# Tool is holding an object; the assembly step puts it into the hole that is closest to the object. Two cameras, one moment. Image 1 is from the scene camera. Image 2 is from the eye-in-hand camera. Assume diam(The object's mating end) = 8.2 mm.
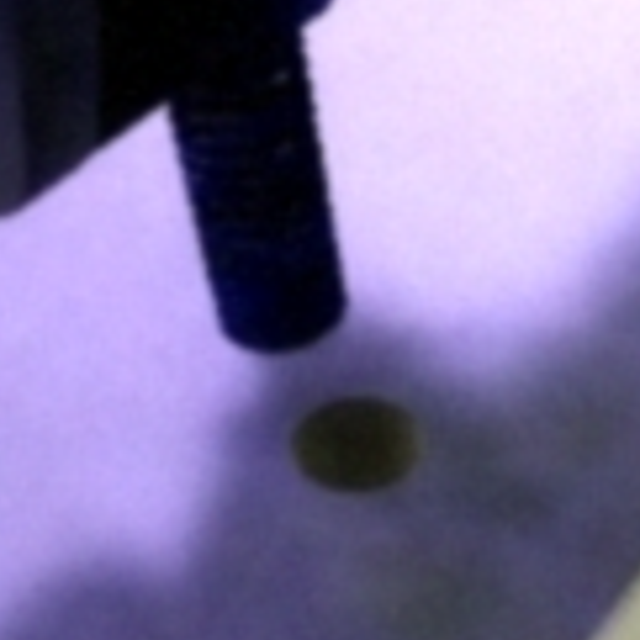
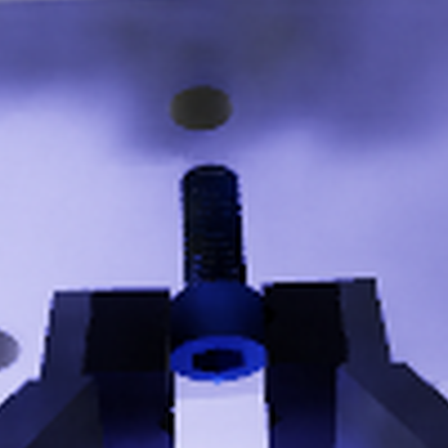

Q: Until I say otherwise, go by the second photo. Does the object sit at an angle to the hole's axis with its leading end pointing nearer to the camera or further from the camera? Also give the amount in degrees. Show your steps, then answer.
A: If it were straight, the object would be seen about 50° from end-on
It's seen about 54° from end-on
Its back end leans 54 - 50 = 4° further from the camera, so its leading end points nearer to the camera
So: Nearer, 4°

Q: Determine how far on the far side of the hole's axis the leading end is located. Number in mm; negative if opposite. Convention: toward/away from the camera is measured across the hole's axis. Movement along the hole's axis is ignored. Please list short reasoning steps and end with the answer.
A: The second photo: leading end at [209, 178], hole at [201, 109]
The first photo: leading end at [284, 317], hole at [357, 442]
Let g be the gap along the axis, d the offset away from the second photo's camera, and s the offset to the right in the second photo
s ≈ 0.7 mm
In the second photo it looks 9.7 mm out along the axis: 0.73 g + 0.69 d = 9.7
In the first photo it looks -3.8 mm across the axis (right is positive): -0.77 d - 0.63 s = -3.8
Solving: g = 9.2 mm, d = 4.4 mm
So: +4.4
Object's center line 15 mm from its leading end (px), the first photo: [238, 91]
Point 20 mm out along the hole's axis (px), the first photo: [331, 183]
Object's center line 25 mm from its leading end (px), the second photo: [216, 339]
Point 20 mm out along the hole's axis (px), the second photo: [207, 221]
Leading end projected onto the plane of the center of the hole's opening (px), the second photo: [206, 130]
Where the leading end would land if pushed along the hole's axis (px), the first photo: [300, 424]
